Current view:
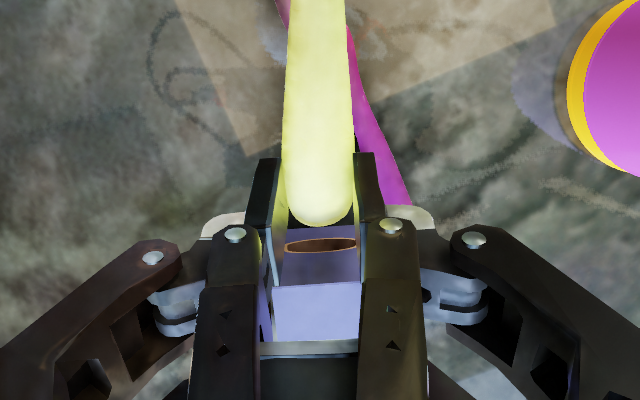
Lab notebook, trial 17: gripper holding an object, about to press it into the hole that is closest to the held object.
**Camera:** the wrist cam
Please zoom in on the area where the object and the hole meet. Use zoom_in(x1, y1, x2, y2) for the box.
zoom_in(160, 0, 520, 360)
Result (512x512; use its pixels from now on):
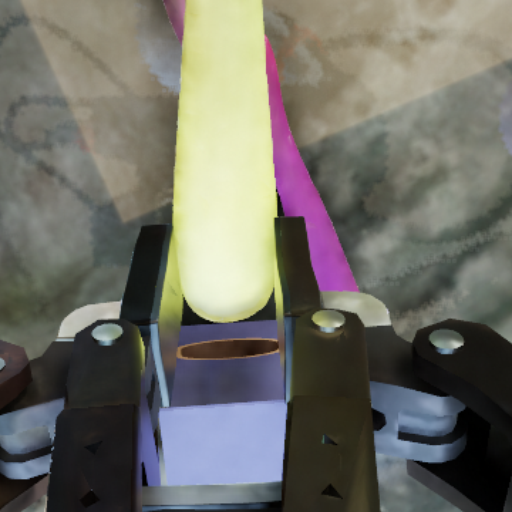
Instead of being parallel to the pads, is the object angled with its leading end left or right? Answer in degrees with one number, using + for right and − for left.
-1
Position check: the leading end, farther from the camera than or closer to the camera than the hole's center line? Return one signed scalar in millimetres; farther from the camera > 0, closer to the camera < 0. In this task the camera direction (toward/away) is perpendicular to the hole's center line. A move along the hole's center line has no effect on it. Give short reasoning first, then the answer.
Leading end at (228, 320), hole at (230, 348)
Gap along the axis ≈ 10.5 mm
Pushed straight in, it lands at (229, 350)
Its miss has a component of 2.0 px closer to the camera
Scale that way ≈ 3.07 px/mm
Offset = 2.0 / 3.07 = 0.7 mm
=> -0.7
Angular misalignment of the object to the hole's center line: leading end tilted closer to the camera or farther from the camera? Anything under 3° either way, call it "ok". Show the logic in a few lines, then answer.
If it were straight, the object would be seen about 44° from end-on
It's seen about 55° from end-on
Its tail end leans 55 - 44 = 11° farther from the camera, so its leading end points closer to the camera
=> closer
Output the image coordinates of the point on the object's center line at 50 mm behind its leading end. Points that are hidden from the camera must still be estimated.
(220, 114)
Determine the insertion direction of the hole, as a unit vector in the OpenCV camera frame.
[0.02, 0.73, 0.68]
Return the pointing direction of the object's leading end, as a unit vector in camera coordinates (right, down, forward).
[0.03, 0.84, 0.54]
